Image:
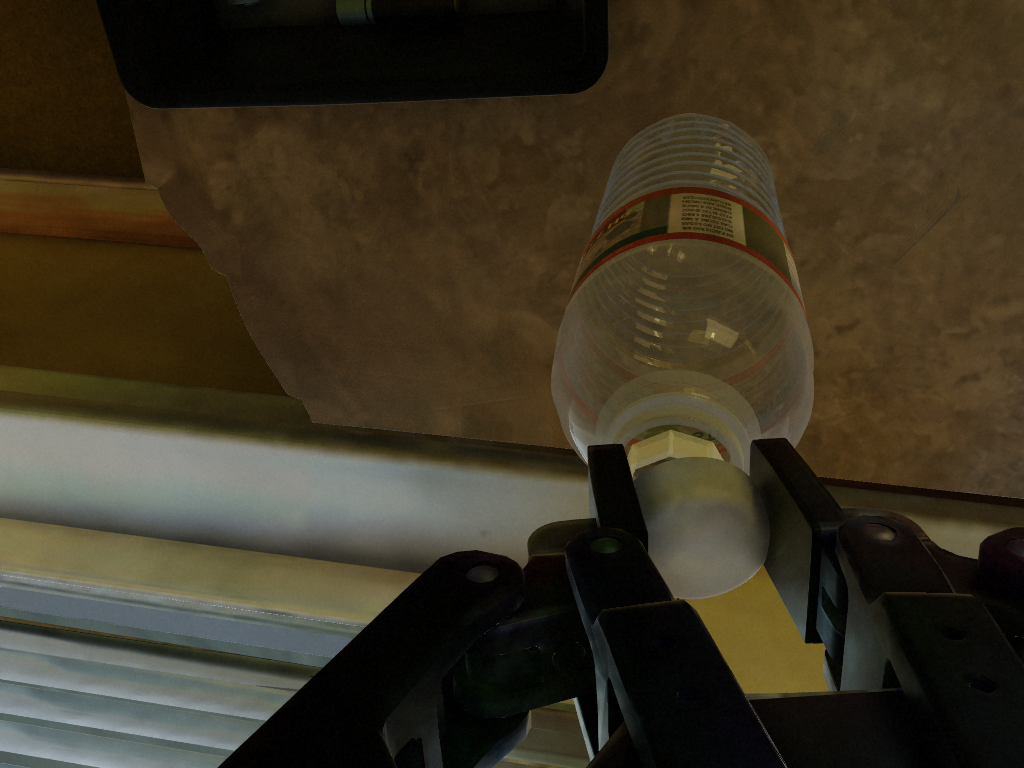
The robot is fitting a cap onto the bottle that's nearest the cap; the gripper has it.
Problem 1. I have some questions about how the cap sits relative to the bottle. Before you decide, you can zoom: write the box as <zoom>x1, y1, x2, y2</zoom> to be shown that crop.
<zoom>560, 420, 820, 680</zoom>
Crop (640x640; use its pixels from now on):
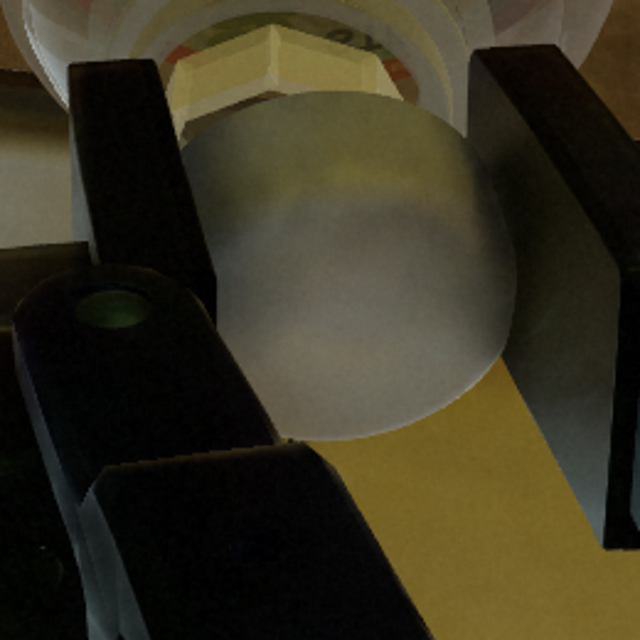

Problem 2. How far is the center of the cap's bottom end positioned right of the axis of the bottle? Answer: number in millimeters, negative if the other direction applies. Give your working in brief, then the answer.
Leading end at [315, 228], bottle at [281, 189]
Gap along the axis ≈ 5.5 mm
Pushed straight on, it lands at [317, 185]
Its miss has a component of 35.9 px right
Scale that way ≈ 12.44 px/mm
Offset = 35.9 / 12.44 = 2.9 mm
=> 2.9

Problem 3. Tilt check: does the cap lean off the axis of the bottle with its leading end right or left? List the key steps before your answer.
Leading end at [315, 228]
10 mm back along its center line: [338, 315]
If it were straight, that would be at [313, 312]
The difference has a component of 24.6 px right
At about 13.52 px/mm, that's 24.6 / 13.52 = 1.8 mm
Its rear end leans asin(1.8 / 10) = 10° that way, so its leading end points left
=> Left

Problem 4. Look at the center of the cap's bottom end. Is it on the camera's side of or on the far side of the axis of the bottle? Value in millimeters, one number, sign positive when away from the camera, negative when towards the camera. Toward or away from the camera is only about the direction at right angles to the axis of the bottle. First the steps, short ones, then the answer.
Leading end at [315, 228], bottle at [281, 189]
Gap along the axis ≈ 5.5 mm
Pushed straight on, it lands at [317, 185]
Its miss has a component of 6.0 px towards the camera
Scale that way ≈ 9.65 px/mm
Offset = 6.0 / 9.65 = 0.6 mm
=> -0.6

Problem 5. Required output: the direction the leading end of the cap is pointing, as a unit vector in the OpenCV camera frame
[0.00, -0.54, 0.84]

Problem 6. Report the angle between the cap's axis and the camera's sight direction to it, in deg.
42 degrees

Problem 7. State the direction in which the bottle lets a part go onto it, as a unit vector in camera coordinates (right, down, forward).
[0.19, -0.51, 0.84]
